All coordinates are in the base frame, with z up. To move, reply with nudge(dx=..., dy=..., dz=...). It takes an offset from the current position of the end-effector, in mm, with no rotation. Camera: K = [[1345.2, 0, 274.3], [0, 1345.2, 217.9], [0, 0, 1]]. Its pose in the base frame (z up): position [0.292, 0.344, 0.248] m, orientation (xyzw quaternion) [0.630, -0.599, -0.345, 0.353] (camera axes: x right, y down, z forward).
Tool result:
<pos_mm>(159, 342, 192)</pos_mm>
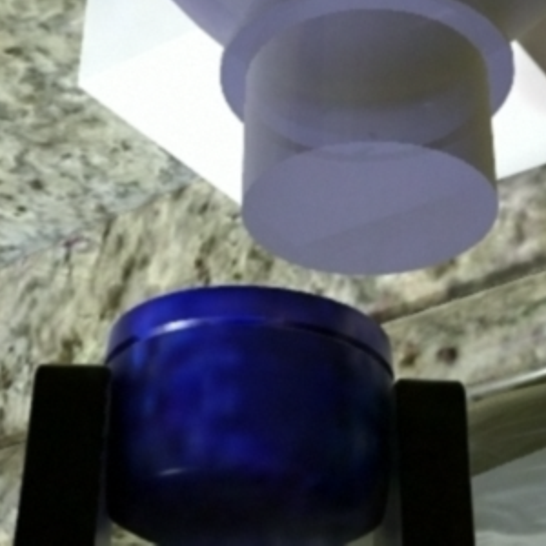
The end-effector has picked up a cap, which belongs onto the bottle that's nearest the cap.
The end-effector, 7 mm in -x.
nudge(dx=-7, dy=0, dz=0)

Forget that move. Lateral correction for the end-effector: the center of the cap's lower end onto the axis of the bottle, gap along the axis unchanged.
nudge(dx=16, dy=-11, dz=0)
